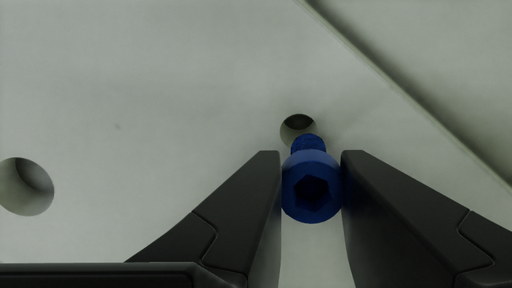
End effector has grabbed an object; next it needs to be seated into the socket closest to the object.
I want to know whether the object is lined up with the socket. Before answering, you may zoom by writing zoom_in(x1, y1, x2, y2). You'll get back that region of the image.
zoom_in(240, 70, 390, 220)
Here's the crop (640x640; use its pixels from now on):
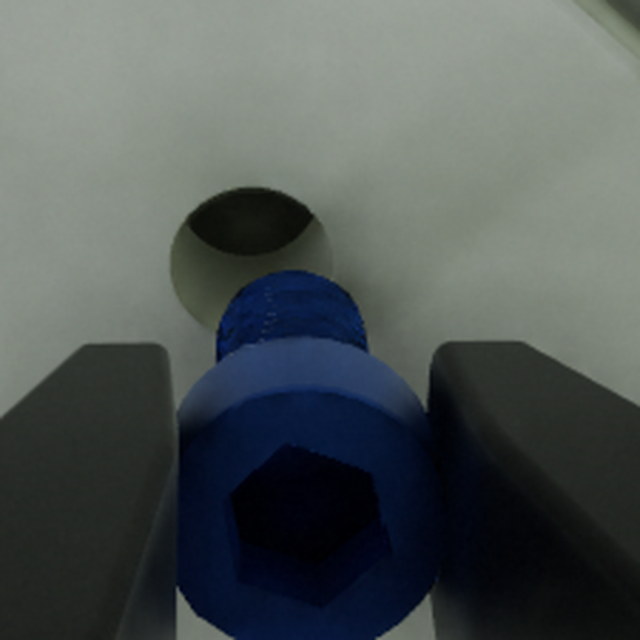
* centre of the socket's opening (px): [251, 264]
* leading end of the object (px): [290, 337]
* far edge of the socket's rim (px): [255, 339]
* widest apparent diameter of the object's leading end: 149 px
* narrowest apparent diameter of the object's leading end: 141 px
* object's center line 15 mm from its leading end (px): [297, 427]
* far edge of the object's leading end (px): [294, 408]
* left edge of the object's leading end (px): [216, 342]
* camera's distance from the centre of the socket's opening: 13.1 cm
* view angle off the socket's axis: 20.0 degrees
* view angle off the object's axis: 17.2 degrees
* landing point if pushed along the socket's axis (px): [289, 319]
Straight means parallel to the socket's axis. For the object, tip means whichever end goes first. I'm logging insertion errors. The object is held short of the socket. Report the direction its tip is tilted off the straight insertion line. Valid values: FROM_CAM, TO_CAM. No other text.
FROM_CAM
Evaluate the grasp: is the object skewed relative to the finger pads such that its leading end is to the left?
no
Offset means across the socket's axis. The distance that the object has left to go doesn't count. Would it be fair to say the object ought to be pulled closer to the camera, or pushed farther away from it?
pulled
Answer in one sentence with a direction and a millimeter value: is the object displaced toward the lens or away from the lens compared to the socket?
It is displaced 3.5 mm away from the lens.
